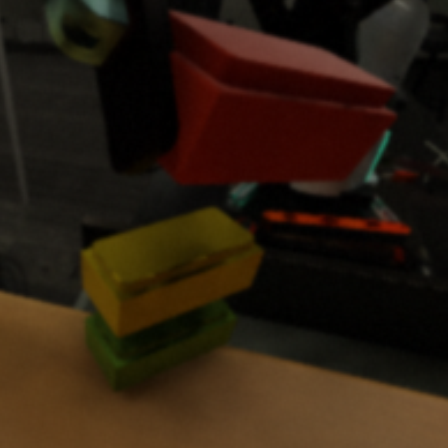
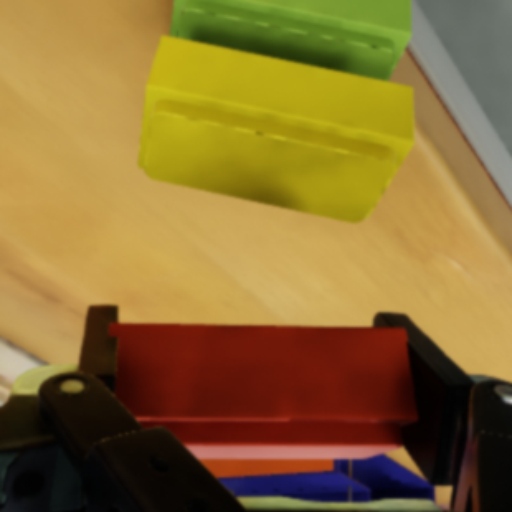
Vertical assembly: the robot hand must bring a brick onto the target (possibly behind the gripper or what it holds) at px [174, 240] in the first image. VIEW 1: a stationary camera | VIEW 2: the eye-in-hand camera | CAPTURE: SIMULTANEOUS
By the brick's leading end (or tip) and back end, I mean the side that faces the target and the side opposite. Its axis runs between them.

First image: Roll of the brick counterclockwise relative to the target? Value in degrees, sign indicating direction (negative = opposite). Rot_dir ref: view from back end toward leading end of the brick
0
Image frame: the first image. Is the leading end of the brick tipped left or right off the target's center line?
left
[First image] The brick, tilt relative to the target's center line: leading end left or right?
left
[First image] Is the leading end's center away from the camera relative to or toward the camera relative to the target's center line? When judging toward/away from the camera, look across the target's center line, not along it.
toward
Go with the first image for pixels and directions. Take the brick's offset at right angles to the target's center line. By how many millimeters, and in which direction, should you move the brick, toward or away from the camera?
9 mm away from the camera
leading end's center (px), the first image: (236, 150)
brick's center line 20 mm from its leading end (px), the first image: (280, 70)
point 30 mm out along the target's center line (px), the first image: (187, 162)
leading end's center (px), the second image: (245, 343)
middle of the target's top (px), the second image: (262, 171)
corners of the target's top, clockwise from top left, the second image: (150, 109), (401, 163), (362, 226), (142, 178)
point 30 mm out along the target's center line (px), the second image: (247, 275)
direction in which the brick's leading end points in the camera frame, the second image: [0.00, -0.89, 0.45]
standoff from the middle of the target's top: 39 mm
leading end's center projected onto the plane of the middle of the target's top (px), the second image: (264, 209)
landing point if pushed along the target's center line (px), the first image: (207, 260)
